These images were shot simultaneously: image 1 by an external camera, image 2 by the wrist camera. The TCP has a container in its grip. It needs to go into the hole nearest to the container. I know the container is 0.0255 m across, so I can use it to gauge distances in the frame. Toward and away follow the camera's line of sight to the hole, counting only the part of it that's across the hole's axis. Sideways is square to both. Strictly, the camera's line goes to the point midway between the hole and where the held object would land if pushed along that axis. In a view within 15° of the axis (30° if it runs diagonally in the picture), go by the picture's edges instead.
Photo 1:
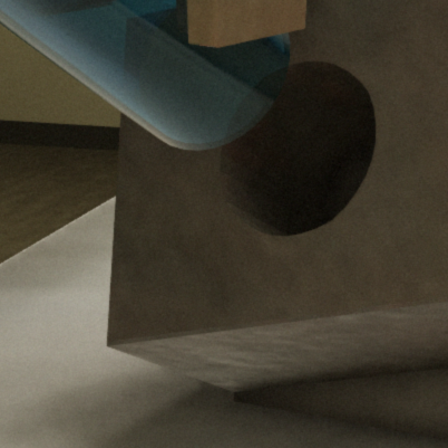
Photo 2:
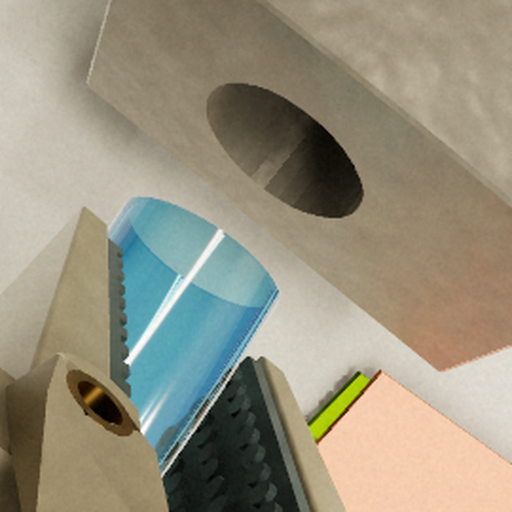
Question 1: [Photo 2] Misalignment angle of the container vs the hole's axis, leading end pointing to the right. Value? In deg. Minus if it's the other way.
-5
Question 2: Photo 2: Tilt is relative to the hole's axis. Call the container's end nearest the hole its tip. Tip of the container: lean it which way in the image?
Right
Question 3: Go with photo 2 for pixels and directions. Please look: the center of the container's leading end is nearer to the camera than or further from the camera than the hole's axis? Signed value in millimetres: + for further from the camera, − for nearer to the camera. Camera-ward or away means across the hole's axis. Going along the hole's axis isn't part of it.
-4
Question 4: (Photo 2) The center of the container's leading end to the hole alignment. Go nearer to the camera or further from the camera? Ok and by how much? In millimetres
further, 4 mm
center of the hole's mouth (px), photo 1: [296, 147]
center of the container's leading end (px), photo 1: [210, 65]
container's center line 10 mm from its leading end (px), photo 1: [172, 35]
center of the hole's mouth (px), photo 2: [282, 153]
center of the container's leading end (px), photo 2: [199, 256]
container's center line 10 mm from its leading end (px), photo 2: [160, 313]
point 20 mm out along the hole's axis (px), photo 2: [204, 249]
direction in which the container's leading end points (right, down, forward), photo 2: [0.56, -0.72, 0.41]
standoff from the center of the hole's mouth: 23 mm
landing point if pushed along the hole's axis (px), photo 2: [290, 143]
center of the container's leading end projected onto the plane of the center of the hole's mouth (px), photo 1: [297, 123]
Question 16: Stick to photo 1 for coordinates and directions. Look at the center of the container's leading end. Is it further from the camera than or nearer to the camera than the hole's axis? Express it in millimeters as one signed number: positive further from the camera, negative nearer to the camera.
+2
